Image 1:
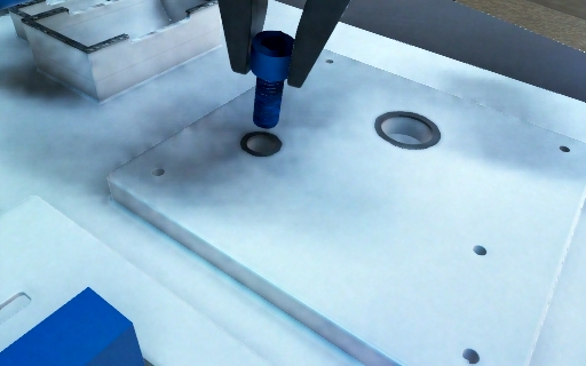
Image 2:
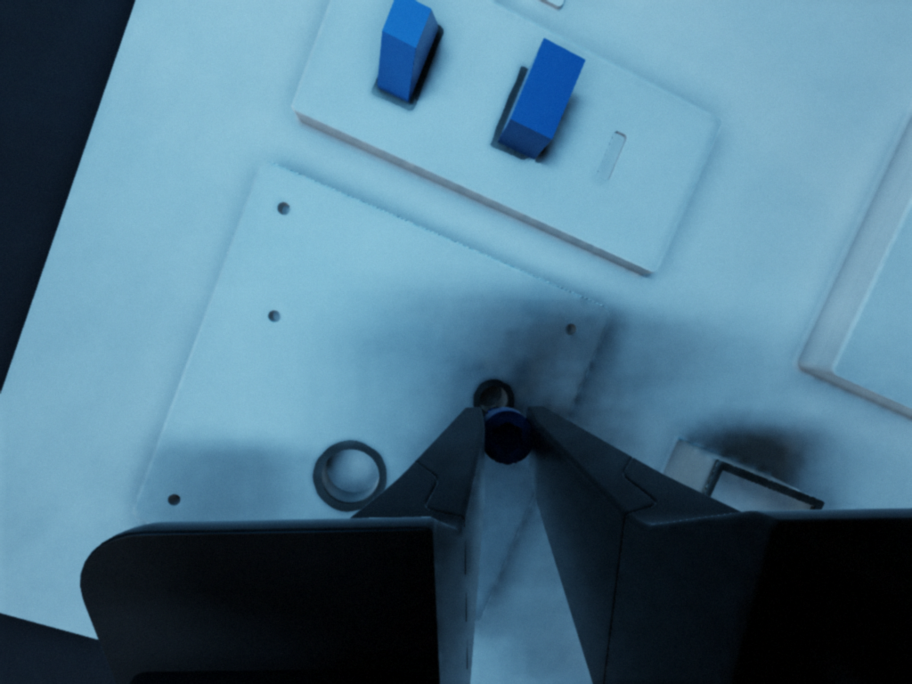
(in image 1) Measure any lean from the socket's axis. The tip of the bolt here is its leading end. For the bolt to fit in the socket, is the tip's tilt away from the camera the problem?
Yes
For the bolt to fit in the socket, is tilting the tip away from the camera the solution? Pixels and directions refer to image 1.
No
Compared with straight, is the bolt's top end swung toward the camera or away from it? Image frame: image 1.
The top end is swung toward the camera.
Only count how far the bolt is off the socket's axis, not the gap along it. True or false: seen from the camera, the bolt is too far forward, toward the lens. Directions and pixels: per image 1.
False
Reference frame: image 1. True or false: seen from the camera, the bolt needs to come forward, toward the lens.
True
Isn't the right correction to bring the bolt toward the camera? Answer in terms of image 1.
Yes
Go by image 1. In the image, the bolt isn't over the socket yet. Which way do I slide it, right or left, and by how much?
Left, 1.2 mm
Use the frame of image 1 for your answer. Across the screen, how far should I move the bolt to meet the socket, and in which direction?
1.2 mm to the left
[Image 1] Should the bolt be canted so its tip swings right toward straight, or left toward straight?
Right
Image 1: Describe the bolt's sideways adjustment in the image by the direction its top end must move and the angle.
Left, 4°
